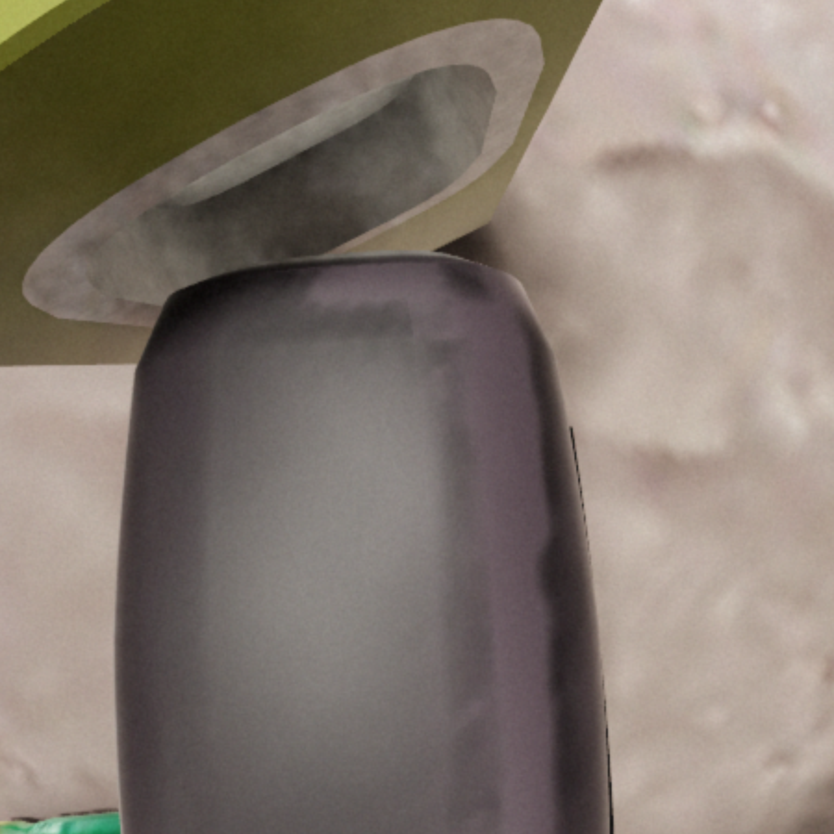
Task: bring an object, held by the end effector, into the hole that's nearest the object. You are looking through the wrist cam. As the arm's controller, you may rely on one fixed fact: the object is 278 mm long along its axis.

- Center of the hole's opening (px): (311, 211)
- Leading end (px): (358, 307)
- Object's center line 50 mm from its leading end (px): (373, 749)
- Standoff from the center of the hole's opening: 12.5 mm
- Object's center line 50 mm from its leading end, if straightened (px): (542, 675)
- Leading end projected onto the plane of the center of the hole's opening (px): (310, 211)

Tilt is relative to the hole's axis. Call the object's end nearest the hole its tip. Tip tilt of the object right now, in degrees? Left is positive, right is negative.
-24°

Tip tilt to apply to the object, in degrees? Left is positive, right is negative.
+24°

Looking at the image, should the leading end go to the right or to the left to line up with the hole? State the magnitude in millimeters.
Right, 0.1 mm

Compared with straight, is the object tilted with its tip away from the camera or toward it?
It's tilted with its tip away from the camera.

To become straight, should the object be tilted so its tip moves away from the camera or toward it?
It should be tilted so its tip moves toward the camera.
